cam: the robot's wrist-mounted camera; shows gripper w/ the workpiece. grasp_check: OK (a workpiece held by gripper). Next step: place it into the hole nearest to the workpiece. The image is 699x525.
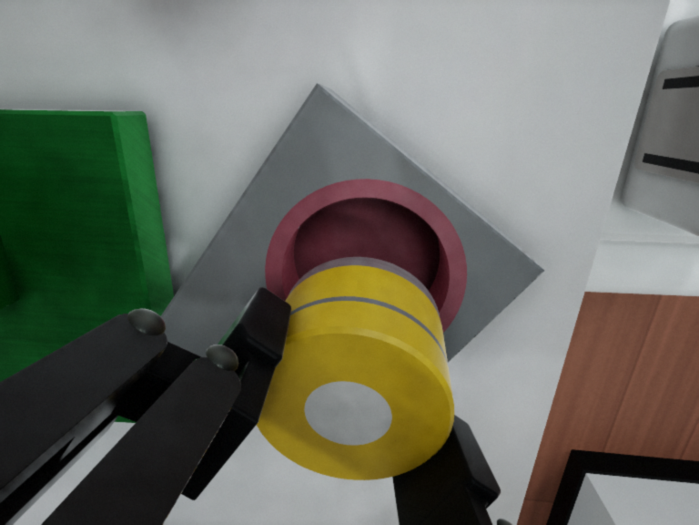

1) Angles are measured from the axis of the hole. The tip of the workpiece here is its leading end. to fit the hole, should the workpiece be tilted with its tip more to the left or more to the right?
left
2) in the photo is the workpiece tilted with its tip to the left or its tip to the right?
right
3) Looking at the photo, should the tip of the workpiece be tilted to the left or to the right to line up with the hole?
To the left.
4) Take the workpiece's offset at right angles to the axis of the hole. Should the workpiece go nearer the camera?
Yes
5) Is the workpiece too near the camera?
No
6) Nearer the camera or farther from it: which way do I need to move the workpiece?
Nearer the camera.
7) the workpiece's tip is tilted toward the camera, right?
yes
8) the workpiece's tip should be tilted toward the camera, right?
no
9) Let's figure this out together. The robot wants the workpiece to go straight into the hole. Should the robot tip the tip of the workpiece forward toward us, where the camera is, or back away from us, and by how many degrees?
Back away from us, 6 degrees.
